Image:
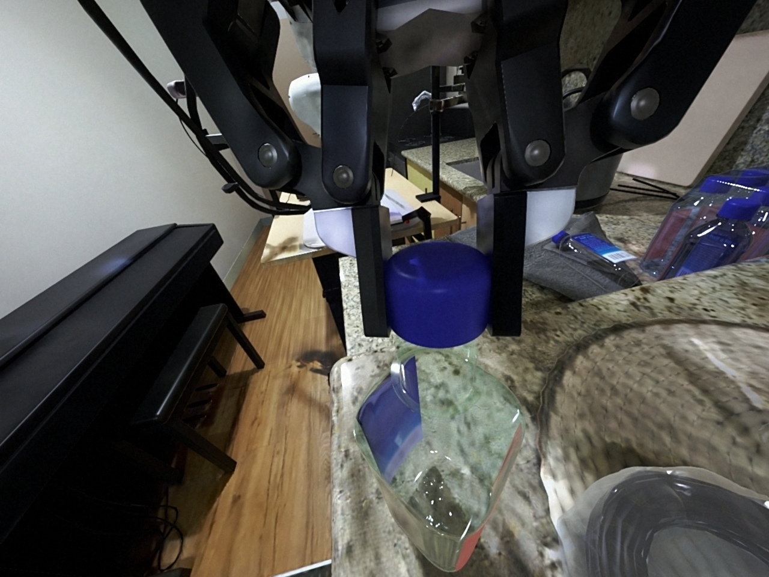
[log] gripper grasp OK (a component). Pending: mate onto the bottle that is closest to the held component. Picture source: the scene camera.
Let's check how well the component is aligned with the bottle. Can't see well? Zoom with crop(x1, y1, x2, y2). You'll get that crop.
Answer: crop(320, 230, 530, 440)
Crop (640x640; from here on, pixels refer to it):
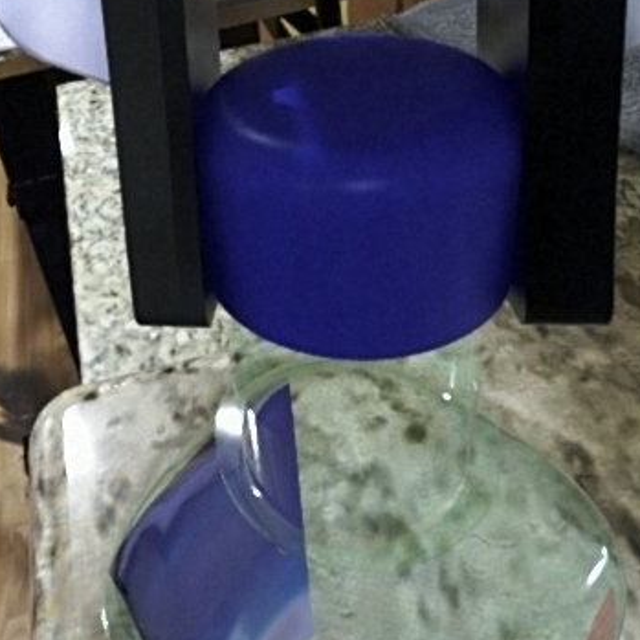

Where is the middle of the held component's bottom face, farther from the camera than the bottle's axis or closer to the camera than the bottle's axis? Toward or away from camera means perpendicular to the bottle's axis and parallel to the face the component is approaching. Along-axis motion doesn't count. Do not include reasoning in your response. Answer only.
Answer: Farther

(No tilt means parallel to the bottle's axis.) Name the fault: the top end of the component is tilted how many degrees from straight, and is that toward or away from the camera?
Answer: 6 degrees away from the camera
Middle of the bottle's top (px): [351, 349]
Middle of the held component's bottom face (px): [353, 255]
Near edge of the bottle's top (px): [353, 461]
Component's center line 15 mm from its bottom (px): [351, 130]
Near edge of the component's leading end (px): [355, 363]
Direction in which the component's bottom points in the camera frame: [0.12, 0.85, 0.52]
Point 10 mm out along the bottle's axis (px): [350, 280]
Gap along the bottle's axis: 6.4 mm
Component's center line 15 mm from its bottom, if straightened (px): [352, 138]
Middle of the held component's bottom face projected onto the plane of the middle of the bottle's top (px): [354, 297]
